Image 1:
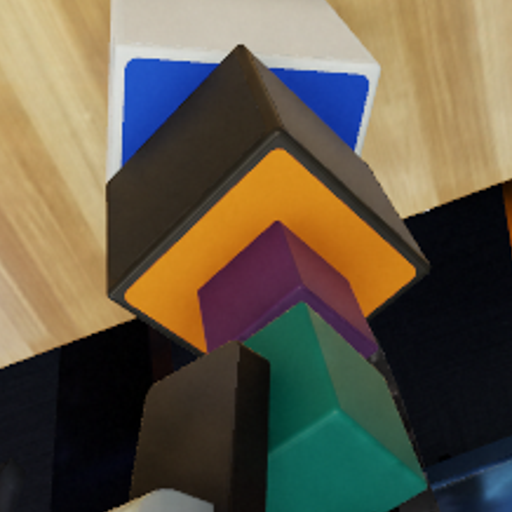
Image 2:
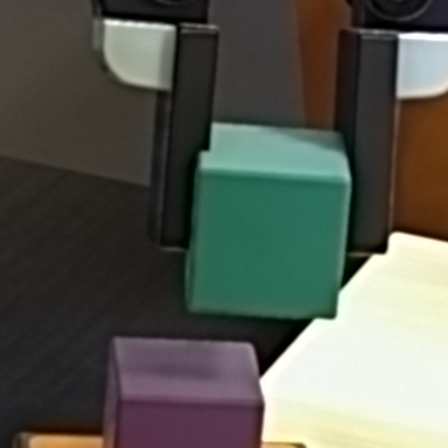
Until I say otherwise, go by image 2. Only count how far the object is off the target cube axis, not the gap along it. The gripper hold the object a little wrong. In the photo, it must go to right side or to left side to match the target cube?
Left side
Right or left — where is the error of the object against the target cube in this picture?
Right
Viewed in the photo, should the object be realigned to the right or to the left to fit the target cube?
Left
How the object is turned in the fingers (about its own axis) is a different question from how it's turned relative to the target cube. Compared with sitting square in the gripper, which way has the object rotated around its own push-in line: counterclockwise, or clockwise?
It has rotated clockwise, by 5 degrees.
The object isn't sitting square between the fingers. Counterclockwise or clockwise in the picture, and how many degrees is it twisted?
Clockwise, 5°
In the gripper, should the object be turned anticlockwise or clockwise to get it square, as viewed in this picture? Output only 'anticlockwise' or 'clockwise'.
anticlockwise
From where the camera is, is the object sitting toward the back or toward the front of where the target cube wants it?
front
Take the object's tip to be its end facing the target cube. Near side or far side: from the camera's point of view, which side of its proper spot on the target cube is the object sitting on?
Near side
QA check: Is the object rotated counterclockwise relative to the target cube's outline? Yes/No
No
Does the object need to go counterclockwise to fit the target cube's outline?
Yes
